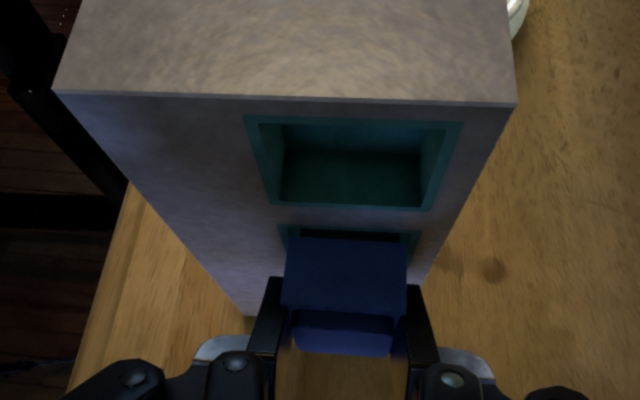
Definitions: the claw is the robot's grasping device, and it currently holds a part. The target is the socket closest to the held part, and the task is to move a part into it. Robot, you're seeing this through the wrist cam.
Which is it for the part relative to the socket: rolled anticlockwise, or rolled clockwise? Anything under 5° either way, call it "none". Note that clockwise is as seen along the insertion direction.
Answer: none

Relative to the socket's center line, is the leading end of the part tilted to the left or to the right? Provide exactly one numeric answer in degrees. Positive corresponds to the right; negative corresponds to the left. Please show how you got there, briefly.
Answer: Leading end at [347, 261]
20 mm back along its center line: [342, 329]
If it were straight, that would be at [344, 331]
The difference has a component of 1.4 px to the left
At about 3.64 px/mm, that's 1.4 / 3.64 = 0.4 mm
Its rear end leans asin(0.4 / 20) = 1° that way, so its leading end points to the right
=> 1

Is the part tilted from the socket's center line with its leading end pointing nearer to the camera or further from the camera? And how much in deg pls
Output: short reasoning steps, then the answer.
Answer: If it were straight, the part would be seen about 72° from end-on
It's seen about 67° from end-on
Its rear end leans 72 - 67 = 5° nearer to the camera, so its leading end points further from the camera
=> 5° further

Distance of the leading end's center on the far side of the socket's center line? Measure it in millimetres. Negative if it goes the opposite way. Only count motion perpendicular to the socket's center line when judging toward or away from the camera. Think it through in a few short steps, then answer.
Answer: Leading end at [347, 261], socket at [348, 251]
Gap along the axis ≈ 2.8 mm
Pushed straight in, it lands at [347, 252]
Its miss has a component of 1.8 px further from the camera
Scale that way ≈ 1.11 px/mm
Offset = 1.8 / 1.11 = 1.6 mm
=> 1.6

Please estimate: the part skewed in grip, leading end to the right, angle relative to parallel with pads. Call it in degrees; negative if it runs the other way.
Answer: 1

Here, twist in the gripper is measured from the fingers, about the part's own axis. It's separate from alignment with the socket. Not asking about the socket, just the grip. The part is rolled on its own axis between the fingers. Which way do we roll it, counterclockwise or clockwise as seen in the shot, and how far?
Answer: Clockwise, 2°

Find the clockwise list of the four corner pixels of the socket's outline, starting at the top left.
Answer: [286, 227], [412, 233], [399, 270], [297, 265]

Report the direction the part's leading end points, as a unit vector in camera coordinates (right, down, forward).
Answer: [0.09, -0.87, 0.49]

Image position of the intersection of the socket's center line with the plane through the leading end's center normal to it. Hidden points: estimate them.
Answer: [347, 260]

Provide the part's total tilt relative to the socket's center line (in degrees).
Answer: 5
